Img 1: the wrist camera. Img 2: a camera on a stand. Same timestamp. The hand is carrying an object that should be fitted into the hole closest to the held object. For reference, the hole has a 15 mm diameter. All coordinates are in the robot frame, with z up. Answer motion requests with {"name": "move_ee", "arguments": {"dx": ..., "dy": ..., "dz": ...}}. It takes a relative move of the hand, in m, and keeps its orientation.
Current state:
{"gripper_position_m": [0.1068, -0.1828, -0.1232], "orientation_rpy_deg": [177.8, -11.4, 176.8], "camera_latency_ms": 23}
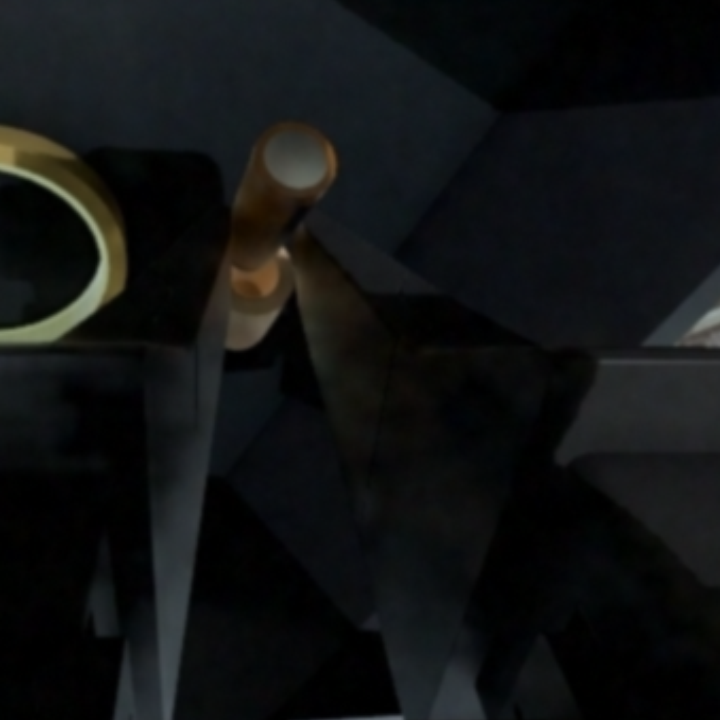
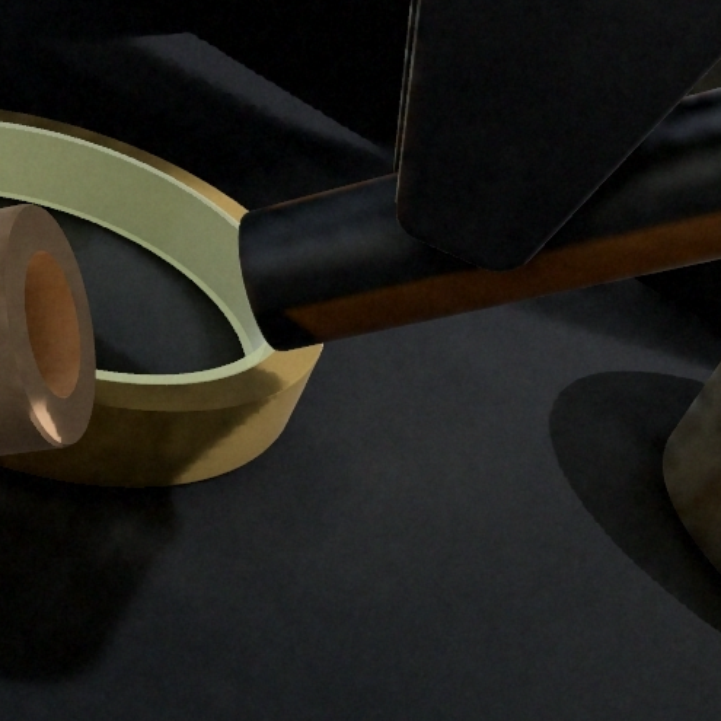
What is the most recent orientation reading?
[177.8, -11.4, 176.8]
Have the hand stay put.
{"name": "move_ee", "arguments": {"dx": 0.0000, "dy": 0.0000, "dz": 0.0000}}
